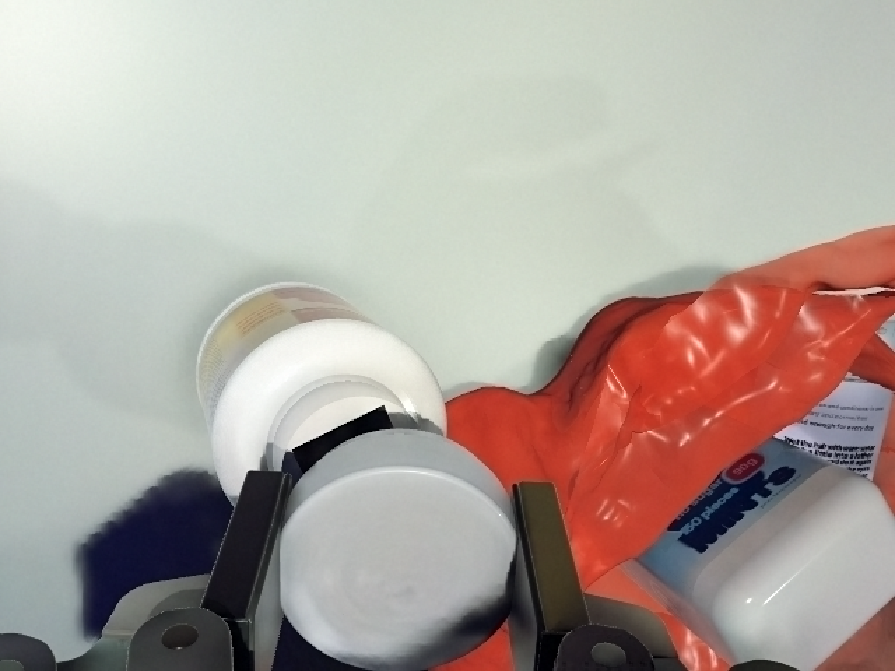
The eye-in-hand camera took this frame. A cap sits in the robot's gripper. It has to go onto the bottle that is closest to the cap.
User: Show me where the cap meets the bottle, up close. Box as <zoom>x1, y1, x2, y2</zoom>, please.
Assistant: <zoom>230, 231, 670, 671</zoom>
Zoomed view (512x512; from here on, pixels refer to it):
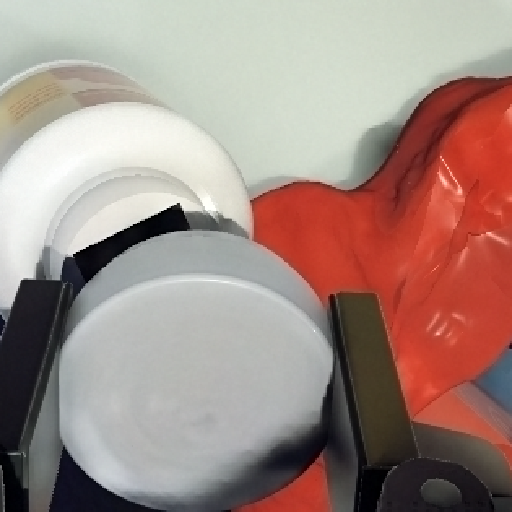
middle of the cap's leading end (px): (197, 336)
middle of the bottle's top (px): (148, 277)
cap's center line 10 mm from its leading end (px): (197, 377)
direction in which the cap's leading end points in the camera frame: [-0.04, -0.38, 0.92]
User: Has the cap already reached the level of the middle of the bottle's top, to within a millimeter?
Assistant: no
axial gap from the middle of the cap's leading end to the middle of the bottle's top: 32.6 mm
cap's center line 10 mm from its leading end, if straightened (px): (217, 364)
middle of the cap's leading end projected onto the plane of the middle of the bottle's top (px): (147, 265)
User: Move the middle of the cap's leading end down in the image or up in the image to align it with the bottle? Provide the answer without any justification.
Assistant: down
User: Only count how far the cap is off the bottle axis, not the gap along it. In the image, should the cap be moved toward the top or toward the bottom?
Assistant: Bottom
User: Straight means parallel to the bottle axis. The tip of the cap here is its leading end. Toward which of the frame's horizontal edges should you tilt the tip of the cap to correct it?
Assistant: Toward the bottom edge
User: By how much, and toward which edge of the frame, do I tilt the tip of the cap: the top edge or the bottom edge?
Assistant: 10° toward the bottom edge
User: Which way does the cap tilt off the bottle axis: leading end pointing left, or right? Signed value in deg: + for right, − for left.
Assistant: 16
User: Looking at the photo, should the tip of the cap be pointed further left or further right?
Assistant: It should be pointed further left.
